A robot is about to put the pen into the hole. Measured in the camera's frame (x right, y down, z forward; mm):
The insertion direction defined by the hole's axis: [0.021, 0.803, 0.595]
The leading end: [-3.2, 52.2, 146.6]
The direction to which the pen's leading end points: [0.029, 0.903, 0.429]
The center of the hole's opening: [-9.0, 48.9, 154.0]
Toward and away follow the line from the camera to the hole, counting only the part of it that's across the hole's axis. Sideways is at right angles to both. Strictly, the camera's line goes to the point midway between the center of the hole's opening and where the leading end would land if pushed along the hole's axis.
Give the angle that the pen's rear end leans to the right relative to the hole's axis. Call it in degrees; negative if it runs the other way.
1
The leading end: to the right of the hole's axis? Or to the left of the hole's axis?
Right
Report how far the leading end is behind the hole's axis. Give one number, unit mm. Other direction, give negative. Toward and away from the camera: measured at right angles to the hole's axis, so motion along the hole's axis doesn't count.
-8.5
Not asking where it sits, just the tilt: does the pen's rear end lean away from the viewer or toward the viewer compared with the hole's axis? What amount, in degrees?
11° away
